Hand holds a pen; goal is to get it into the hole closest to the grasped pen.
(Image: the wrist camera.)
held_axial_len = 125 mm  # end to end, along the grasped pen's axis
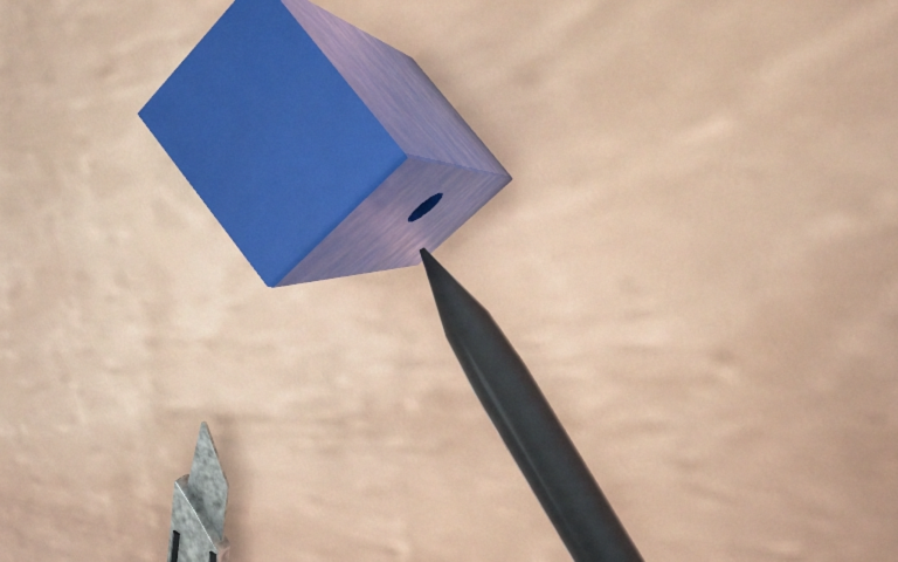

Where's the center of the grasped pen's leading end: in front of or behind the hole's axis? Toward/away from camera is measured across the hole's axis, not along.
In front
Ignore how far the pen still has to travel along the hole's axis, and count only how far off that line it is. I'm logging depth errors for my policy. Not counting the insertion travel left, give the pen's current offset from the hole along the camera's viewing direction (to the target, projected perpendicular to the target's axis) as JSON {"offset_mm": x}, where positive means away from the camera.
{"offset_mm": -4}
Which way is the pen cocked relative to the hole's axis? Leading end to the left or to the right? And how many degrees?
7° right
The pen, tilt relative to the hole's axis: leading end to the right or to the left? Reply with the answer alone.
Right
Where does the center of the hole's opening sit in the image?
[425, 207]
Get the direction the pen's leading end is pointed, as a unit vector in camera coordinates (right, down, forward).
[-0.51, -0.85, 0.16]
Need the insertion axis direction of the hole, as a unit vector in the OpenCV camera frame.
[-0.62, -0.77, 0.15]
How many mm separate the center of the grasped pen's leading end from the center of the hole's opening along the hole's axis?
6 mm
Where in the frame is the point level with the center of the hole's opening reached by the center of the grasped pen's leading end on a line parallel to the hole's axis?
[399, 221]
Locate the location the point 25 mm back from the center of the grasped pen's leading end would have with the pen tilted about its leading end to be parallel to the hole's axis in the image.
[521, 373]
